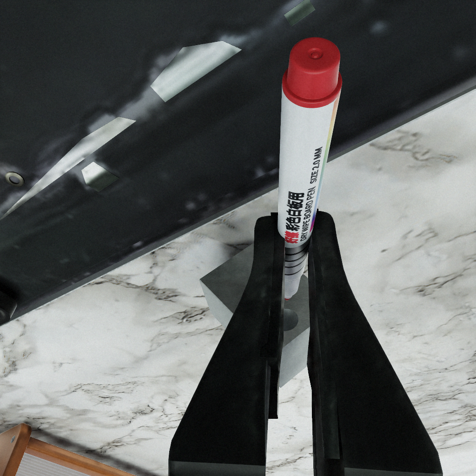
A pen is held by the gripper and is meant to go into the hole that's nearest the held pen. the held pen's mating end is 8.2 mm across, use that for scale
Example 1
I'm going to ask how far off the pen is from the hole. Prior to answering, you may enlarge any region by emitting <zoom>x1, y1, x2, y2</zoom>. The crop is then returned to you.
<zoom>230, 240, 350, 360</zoom>
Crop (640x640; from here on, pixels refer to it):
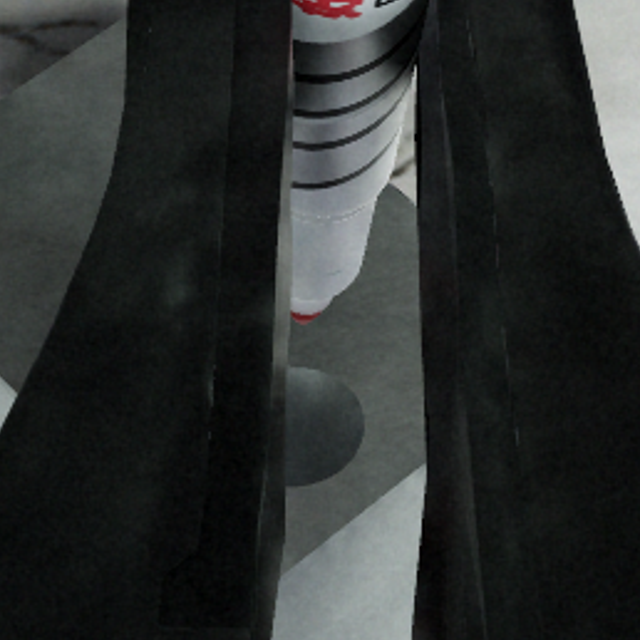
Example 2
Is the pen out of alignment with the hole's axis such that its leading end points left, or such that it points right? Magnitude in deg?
Left, 5°
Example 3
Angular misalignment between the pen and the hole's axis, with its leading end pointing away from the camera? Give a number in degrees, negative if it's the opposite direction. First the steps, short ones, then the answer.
If it were straight, the pen would be seen about 37° from end-on
It's seen about 18° from end-on
Its rear end leans 37 - 18 = 19° closer to the camera, so its leading end points farther from the camera
Answer: 19
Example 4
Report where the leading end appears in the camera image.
(302, 315)
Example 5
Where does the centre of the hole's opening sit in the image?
(292, 426)
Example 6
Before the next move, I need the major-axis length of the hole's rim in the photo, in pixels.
143 px
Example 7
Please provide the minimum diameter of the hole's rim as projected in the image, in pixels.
118 px
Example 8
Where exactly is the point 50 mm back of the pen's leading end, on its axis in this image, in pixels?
(330, 71)
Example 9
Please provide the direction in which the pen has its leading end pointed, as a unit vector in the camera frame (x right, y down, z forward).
[0.06, 0.43, 0.90]
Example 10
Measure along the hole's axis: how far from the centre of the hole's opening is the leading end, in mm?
15.4 mm
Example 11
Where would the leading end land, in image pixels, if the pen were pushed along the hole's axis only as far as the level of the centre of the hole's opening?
(319, 423)
